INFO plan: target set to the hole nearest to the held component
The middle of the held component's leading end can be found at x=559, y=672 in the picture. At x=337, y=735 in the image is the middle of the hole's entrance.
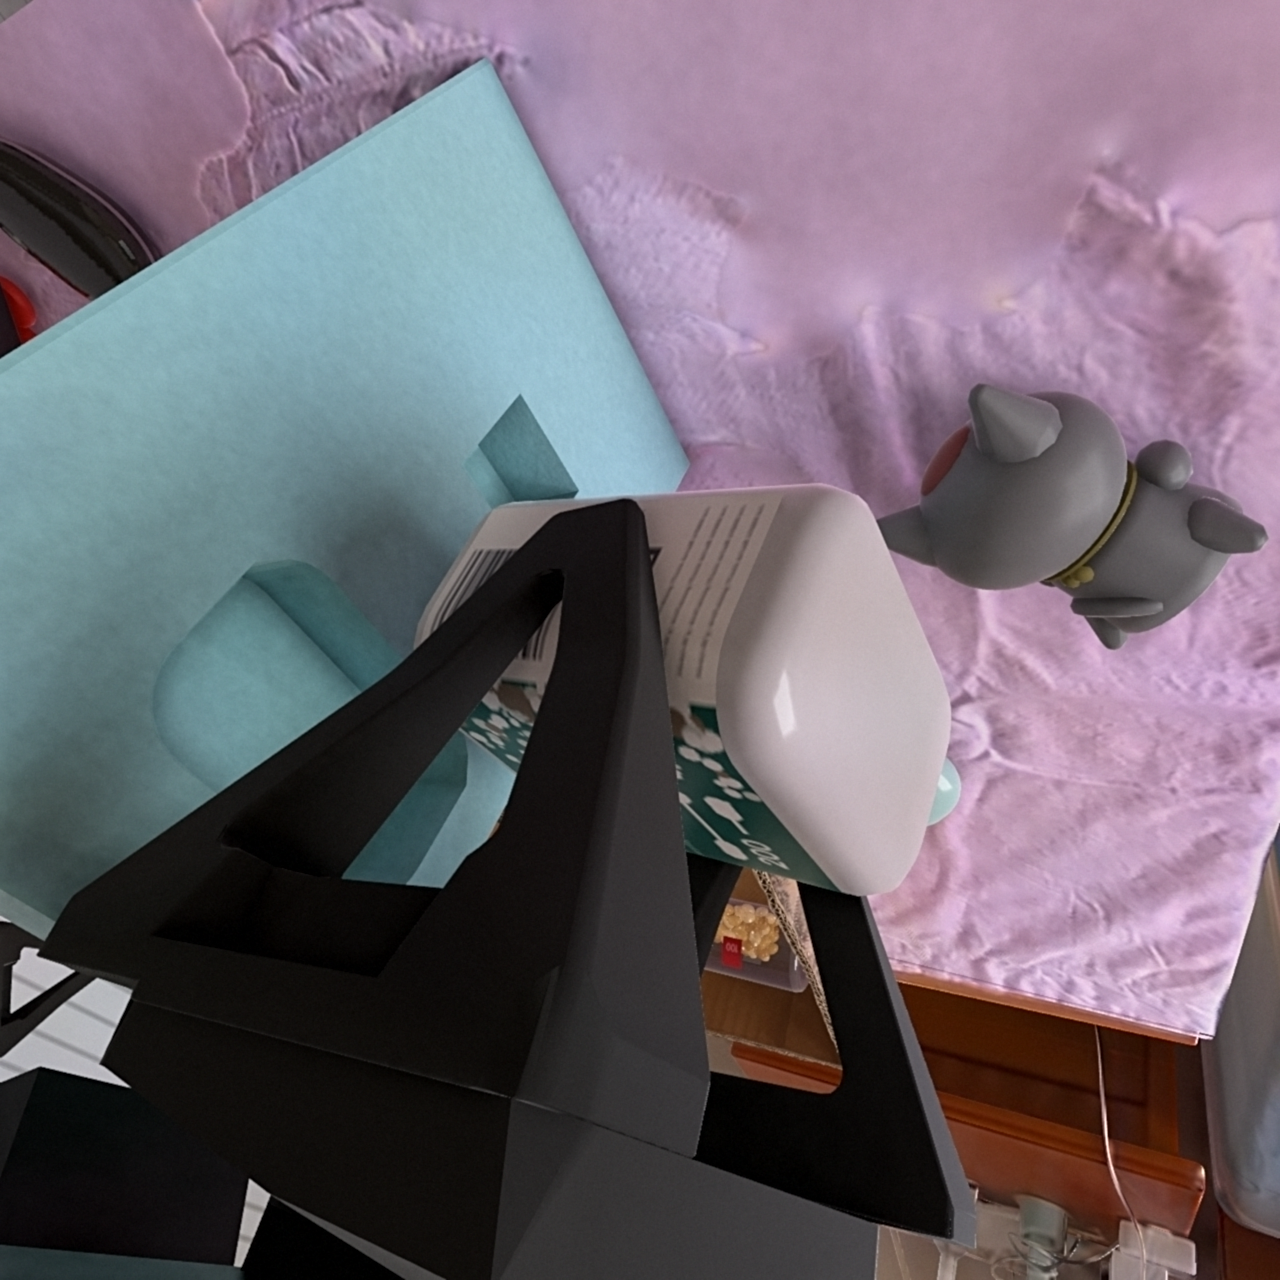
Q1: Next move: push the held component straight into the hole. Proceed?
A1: No. Swing the held component's tail end 7° toward the top of the picture and 4° further from the camera, pivoting on its leading end. Turn it 9° clockwise, as seen from its tail end. Move the held component 10.5 mm toward the bottom of the picture and 23.7 mm nearer to the camera. Then push it straight in.
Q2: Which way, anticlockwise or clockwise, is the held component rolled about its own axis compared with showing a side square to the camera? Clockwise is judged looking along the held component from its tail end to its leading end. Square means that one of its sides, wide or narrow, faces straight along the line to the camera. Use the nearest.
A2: clockwise
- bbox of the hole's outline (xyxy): [152, 560, 466, 901]
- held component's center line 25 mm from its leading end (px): x=668, y=685
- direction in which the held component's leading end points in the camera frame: [-0.79, -0.06, 0.62]
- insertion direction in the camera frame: [-0.82, 0.06, 0.56]
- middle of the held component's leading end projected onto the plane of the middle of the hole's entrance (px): x=436, y=679
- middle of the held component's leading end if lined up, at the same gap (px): x=465, y=736
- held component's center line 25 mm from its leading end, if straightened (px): x=673, y=666
